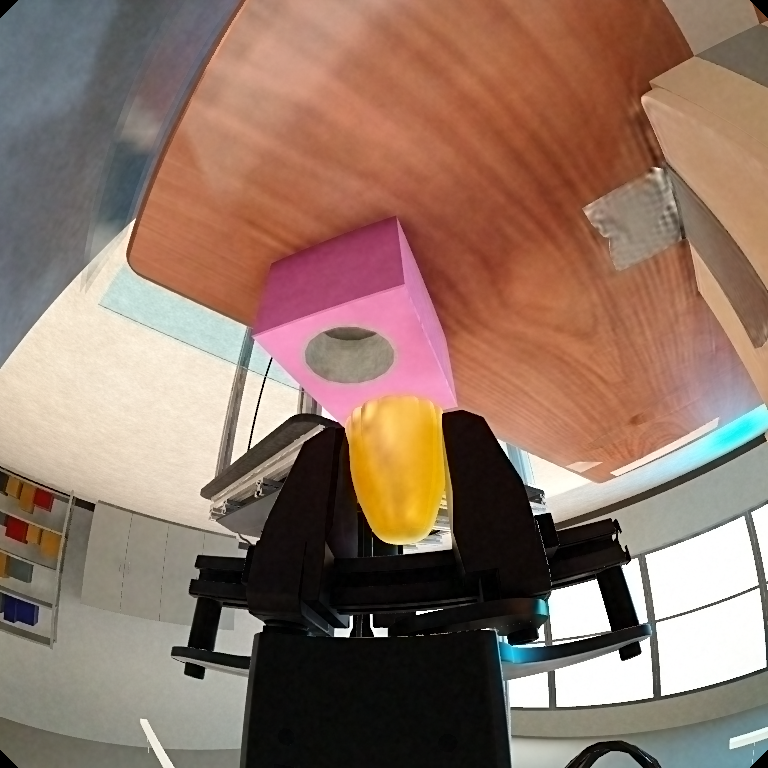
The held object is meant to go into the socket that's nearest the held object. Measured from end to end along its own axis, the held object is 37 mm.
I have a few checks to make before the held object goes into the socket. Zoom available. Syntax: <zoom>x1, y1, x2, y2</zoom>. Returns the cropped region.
<zoom>220, 250, 580, 610</zoom>
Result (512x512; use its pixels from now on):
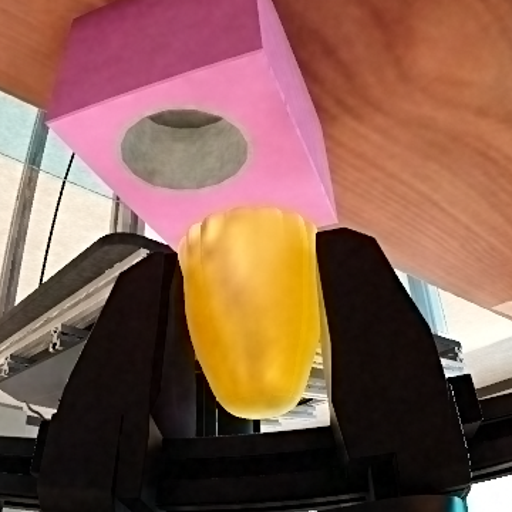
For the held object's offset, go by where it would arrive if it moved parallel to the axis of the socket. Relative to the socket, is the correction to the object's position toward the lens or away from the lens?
Away from the lens
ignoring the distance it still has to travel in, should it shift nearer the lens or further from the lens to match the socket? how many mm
further from the lens, 3 mm
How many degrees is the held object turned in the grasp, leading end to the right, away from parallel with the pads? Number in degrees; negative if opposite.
0
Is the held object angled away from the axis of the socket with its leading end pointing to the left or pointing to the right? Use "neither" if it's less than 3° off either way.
neither
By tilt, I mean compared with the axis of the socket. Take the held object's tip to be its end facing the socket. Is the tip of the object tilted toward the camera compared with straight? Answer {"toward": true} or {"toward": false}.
{"toward": false}
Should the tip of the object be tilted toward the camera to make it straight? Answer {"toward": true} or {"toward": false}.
{"toward": true}
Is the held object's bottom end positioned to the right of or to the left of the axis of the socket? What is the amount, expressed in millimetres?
15 mm right
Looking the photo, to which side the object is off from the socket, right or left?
Right
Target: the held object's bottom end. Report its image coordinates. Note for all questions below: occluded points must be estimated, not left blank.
[248, 247]
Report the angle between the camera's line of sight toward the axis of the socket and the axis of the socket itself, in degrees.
52
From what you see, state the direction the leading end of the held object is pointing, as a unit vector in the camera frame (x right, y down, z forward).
[-0.04, -0.77, 0.63]
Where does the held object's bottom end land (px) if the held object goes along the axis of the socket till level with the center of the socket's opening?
[242, 144]
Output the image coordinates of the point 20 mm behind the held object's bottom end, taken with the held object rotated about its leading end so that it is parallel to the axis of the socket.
[253, 335]
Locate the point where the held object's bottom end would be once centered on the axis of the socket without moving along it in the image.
[181, 255]
